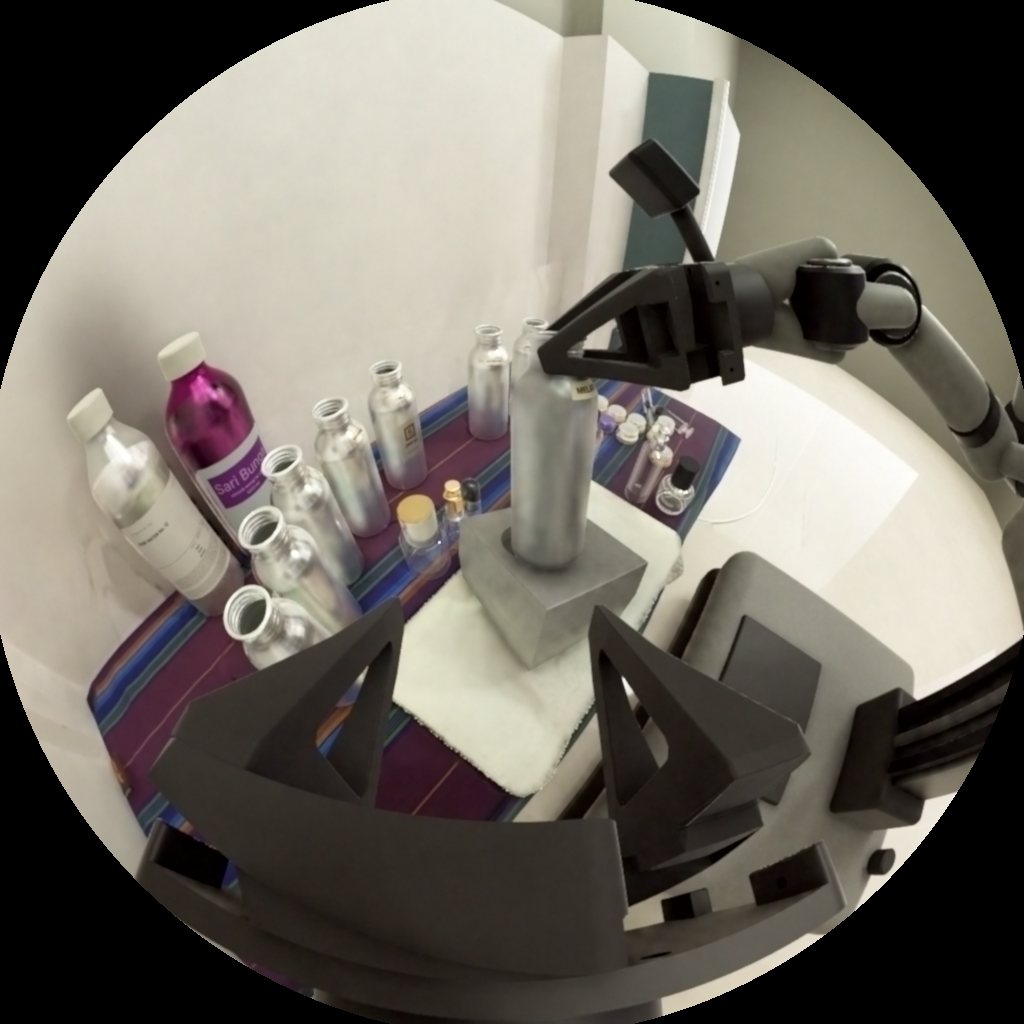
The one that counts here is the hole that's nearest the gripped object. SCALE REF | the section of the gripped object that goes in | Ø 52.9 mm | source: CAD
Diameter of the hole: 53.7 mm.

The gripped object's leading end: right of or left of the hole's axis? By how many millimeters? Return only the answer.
Right, 9.4 mm
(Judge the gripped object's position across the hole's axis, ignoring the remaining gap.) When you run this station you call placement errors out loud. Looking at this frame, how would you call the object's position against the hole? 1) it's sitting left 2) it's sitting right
2
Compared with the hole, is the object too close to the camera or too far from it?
Too close
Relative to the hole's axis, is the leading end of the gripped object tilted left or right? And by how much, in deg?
Right, 6°
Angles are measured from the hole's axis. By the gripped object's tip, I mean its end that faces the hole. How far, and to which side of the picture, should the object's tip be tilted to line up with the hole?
6° to the left
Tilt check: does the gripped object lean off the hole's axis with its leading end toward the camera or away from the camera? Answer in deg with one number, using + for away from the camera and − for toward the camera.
4
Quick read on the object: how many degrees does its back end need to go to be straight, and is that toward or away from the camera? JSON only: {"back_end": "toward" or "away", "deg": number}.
{"back_end": "away", "deg": 4}
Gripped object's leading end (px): [547, 546]
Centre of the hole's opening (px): [535, 541]
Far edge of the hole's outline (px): [539, 524]
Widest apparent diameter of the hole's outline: 69 px
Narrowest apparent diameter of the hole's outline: 39 px
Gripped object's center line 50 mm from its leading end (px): [551, 487]
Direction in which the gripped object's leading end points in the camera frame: [0.00, 0.84, 0.55]
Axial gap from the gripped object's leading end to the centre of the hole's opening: 4.3 mm
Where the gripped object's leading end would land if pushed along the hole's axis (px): [546, 551]
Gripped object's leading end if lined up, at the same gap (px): [536, 537]
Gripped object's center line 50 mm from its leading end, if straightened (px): [558, 486]
